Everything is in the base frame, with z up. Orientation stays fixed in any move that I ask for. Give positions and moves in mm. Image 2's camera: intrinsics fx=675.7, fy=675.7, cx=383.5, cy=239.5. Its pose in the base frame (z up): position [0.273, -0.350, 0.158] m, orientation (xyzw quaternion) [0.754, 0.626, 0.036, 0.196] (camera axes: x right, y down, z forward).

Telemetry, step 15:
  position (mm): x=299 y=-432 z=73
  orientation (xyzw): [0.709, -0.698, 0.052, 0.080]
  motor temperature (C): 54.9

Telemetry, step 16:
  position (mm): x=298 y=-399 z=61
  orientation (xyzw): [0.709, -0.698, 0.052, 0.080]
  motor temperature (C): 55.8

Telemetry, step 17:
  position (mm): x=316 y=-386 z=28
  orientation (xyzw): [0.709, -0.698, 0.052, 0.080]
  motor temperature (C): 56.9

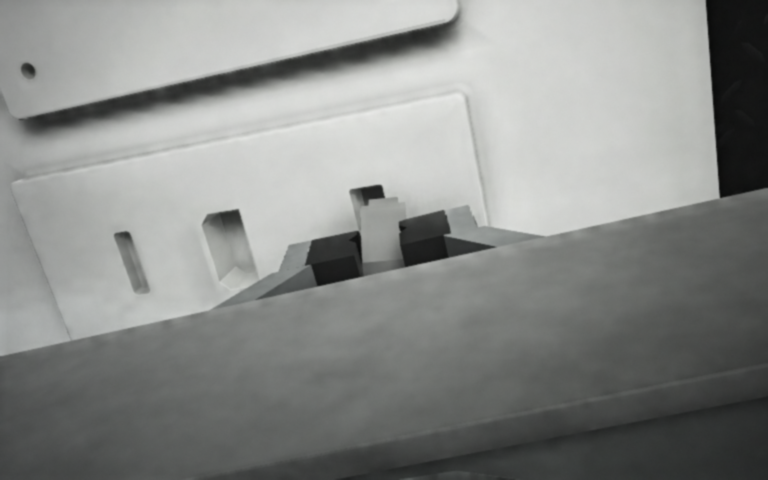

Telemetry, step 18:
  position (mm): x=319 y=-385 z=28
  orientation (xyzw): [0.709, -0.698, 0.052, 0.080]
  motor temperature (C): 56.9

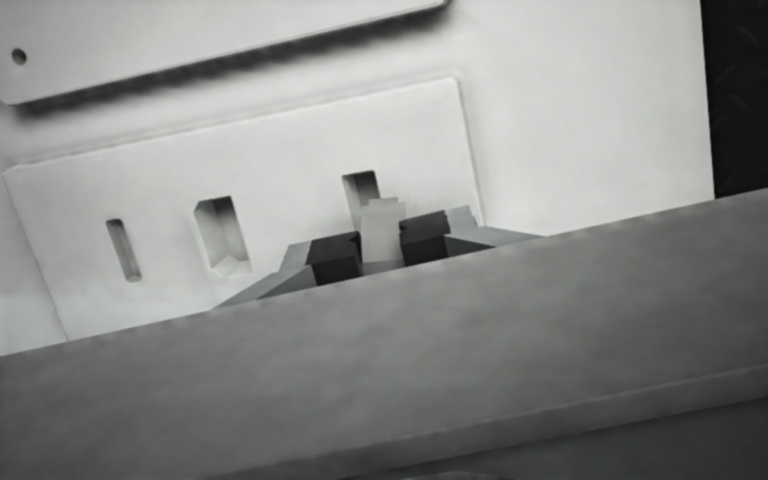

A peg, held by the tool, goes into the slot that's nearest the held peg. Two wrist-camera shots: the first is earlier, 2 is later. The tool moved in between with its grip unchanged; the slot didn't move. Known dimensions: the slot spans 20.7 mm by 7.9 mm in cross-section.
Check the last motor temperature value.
56.9 C
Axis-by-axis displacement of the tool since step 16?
x=21 y=14 z=-33
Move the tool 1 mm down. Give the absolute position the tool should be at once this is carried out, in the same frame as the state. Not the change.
x=319 y=-385 z=27
